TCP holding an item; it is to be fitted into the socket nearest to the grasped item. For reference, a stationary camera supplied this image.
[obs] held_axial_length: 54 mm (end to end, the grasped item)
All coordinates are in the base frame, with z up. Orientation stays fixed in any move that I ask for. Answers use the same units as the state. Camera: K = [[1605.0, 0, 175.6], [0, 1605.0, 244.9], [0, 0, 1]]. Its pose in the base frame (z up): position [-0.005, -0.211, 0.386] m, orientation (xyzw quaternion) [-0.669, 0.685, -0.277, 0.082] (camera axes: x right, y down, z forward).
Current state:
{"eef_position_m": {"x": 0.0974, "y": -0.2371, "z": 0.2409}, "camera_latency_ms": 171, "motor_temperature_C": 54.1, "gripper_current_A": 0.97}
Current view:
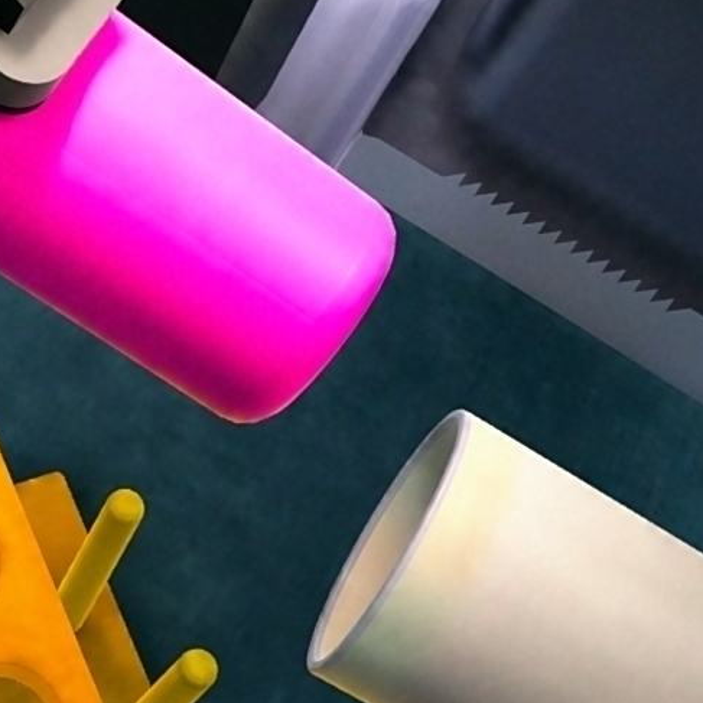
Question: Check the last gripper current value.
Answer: 0.97 A
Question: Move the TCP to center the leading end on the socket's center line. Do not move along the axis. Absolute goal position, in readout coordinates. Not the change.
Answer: {"x": 0.0901, "y": -0.2325, "z": 0.2220}
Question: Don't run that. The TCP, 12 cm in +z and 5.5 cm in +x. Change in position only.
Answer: {"x": 0.0550, "y": 0.0000, "z": 0.1200}
